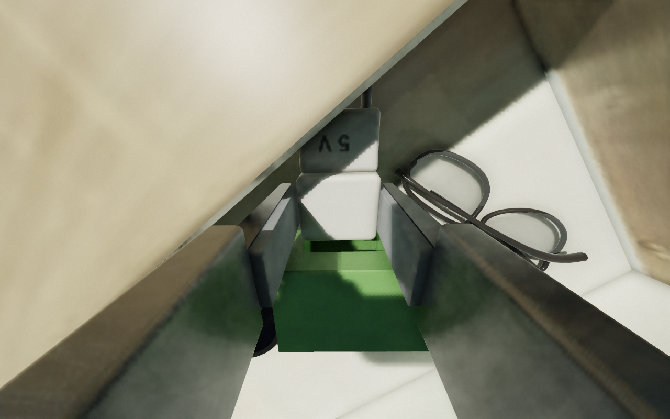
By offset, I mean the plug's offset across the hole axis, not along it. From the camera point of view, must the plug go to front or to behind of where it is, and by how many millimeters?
To front, 3 mm
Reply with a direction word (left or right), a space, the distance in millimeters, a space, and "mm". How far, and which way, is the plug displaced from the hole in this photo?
left 2 mm
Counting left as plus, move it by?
-2 mm
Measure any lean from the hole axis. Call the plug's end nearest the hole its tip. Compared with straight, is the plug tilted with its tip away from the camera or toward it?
It's tilted with its tip away from the camera.
